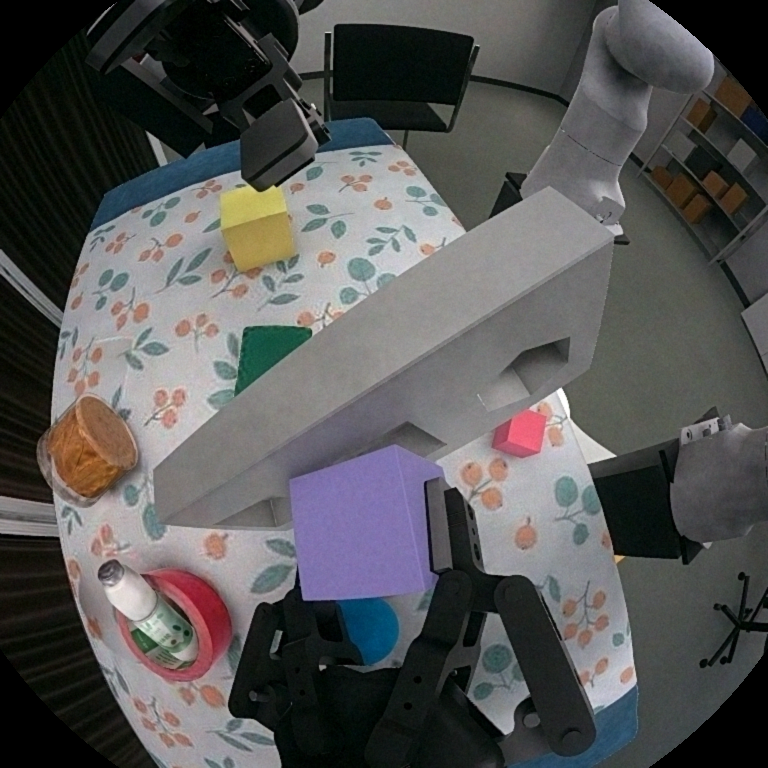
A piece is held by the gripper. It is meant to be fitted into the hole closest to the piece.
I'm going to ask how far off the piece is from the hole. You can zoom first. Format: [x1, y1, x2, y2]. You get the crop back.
[180, 310, 510, 640]
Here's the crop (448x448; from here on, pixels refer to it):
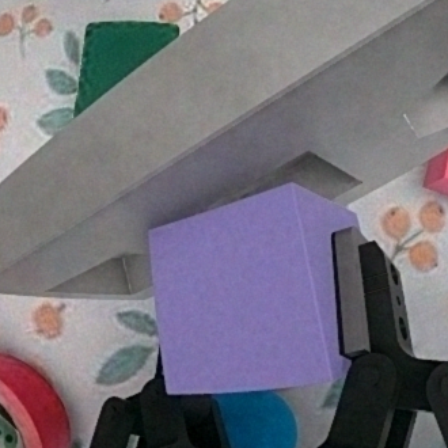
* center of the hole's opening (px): (274, 204)
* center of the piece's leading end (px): (258, 222)
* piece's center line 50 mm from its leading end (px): (286, 377)
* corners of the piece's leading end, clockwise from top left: (147, 229), (292, 180), (356, 212), (237, 249)
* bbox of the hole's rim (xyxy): [169, 150, 363, 239]
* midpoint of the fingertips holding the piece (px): (272, 276)
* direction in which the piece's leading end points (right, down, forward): [-0.17, -0.84, 0.51]
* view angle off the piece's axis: 75°
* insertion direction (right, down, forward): [-0.34, -0.79, 0.51]
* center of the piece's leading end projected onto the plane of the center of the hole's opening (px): (253, 207)
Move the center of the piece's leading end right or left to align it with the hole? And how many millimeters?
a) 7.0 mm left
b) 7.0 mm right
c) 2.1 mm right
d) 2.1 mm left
b
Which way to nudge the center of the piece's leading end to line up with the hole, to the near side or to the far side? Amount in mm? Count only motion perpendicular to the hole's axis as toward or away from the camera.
far side, 4.4 mm
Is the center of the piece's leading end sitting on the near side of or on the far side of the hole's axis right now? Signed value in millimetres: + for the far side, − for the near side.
-4.4
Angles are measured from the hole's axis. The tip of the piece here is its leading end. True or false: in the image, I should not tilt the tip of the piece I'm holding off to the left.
False
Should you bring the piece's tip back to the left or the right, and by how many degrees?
The left, 10°
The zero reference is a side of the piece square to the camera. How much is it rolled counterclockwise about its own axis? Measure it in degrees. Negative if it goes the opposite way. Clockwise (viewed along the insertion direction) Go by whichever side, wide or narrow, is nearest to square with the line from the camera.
29
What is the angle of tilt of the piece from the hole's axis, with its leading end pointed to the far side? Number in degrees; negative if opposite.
-1
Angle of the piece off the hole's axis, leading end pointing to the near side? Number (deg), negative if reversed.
1
